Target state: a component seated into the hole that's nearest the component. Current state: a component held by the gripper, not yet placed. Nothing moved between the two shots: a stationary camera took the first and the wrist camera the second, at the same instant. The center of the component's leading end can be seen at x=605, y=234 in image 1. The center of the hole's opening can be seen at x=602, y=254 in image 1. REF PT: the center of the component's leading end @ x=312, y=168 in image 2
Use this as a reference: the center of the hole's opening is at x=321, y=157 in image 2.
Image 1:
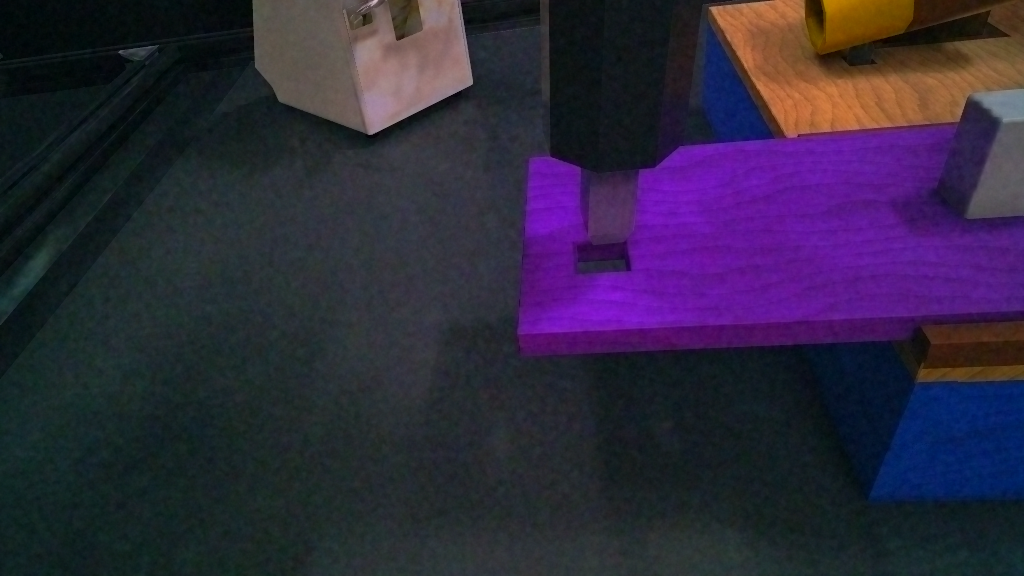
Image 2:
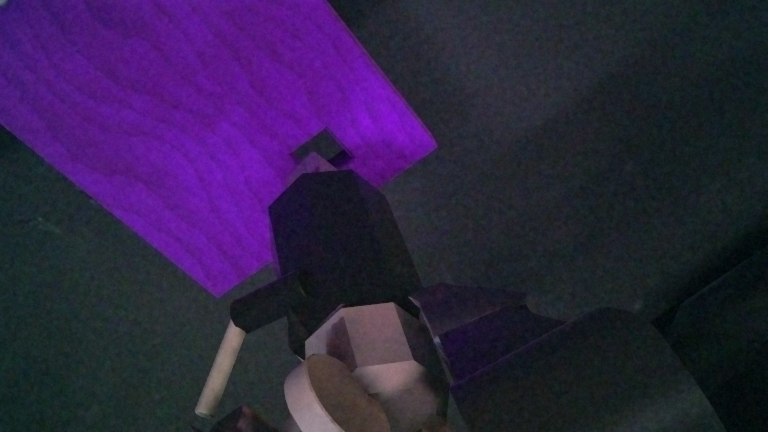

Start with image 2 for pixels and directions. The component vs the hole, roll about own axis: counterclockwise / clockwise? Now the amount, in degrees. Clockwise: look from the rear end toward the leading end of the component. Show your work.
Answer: Across its leading end, its midline runs from x=300, y=179 to x=323, y=157
Matched to the hole, that would run from x=299, y=178 to x=325, y=159
So it's rolled about 9° counterclockwise
So: Counterclockwise, 9°
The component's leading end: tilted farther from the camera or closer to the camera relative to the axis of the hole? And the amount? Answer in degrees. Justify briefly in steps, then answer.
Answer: If it were straight, the component would be seen about 35° from end-on
It's seen about 31° from end-on
Its rear end leans 35 - 31 = 4° closer to the camera, so its leading end points farther from the camera
So: Farther, 4°
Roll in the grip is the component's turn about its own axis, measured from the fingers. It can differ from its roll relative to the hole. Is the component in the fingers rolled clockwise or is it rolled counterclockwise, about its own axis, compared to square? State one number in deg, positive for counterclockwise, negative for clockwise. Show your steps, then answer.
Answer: Across its leading end, its midline runs from x=300, y=179 to x=323, y=157
Square in the fingers, that would run from x=298, y=177 to x=325, y=159
So it's rolled about 14° counterclockwise
So: 14
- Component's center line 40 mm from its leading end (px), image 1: x=615, y=59
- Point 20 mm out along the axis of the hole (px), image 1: x=599, y=176
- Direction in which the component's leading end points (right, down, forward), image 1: [0.05, 0.75, 0.66]
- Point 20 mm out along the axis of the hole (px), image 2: x=335, y=204
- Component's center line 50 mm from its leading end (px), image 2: x=348, y=292
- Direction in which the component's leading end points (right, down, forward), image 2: [-0.21, -0.53, 0.82]
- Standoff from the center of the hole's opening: 3.5 mm
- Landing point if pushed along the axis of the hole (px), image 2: x=309, y=160
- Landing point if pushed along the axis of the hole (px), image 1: x=605, y=247
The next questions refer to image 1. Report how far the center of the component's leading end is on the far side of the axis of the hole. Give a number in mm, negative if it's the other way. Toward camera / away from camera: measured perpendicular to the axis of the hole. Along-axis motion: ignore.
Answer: 2.8
